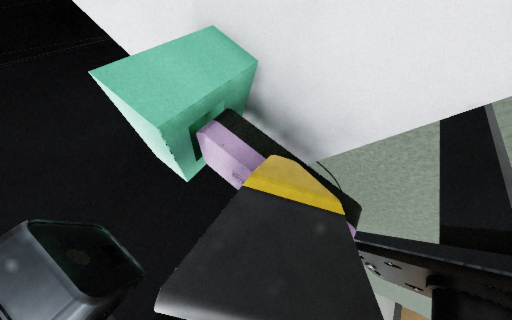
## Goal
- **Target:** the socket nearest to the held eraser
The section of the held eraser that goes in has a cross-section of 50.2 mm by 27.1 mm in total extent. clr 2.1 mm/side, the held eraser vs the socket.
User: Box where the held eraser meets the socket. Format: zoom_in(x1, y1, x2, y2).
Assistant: zoom_in(150, 80, 280, 210)
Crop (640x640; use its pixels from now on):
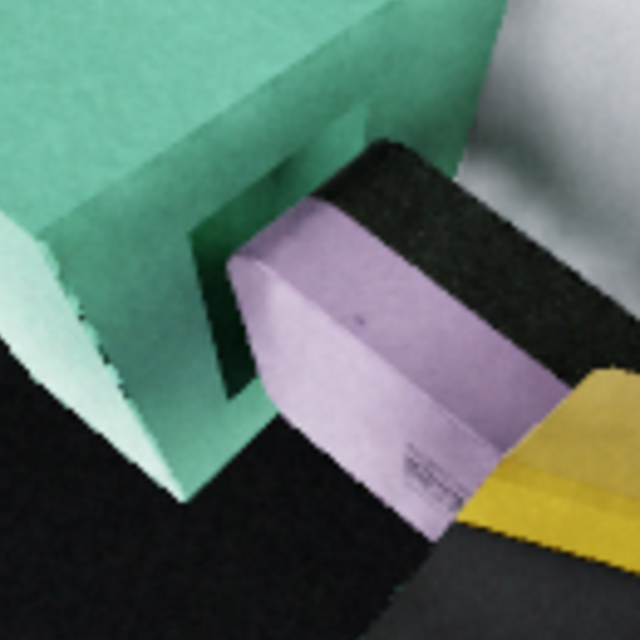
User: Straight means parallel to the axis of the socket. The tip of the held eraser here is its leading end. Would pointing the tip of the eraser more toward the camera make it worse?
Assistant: No
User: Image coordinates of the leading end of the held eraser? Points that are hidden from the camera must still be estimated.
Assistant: (306, 274)
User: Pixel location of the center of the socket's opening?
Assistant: (288, 272)
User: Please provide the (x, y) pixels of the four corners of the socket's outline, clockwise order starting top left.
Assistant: (186, 231), (369, 96), (346, 296), (227, 403)
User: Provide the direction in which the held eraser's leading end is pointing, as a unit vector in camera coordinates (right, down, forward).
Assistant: [-0.78, -0.61, 0.14]
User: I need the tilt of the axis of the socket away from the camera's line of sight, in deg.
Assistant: 69°
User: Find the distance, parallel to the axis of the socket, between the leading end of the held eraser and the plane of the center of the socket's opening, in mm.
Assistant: 2.4 mm
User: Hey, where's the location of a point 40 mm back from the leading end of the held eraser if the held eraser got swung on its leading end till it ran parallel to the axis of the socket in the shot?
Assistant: (503, 435)
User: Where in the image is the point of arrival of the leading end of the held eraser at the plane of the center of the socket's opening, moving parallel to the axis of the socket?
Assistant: (294, 265)
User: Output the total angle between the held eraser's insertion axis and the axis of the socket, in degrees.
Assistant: 6°
